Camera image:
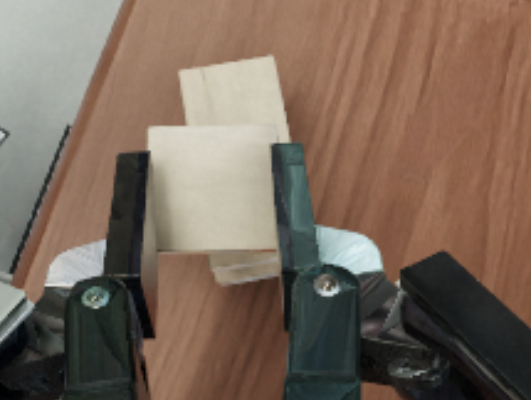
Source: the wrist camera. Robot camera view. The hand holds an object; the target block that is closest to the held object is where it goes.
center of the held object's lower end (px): (216, 195)
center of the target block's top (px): (214, 183)
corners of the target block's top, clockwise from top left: (154, 127), (270, 121), (277, 241), (156, 245)
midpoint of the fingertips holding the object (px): (212, 177)
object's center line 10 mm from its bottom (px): (214, 189)

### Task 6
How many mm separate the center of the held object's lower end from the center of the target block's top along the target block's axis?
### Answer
Hard to tell from nearly end-on: roughly 0 to 14 mm. A look from the side would help.
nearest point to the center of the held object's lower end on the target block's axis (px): (213, 179)
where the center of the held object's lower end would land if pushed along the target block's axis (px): (217, 198)

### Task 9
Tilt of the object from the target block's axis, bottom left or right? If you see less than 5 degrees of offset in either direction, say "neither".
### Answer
neither

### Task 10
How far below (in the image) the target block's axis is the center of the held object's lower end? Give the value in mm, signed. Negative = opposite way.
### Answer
+3.8

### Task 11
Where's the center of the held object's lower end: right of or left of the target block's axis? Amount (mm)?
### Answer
0.9 mm right
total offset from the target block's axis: 3.9 mm
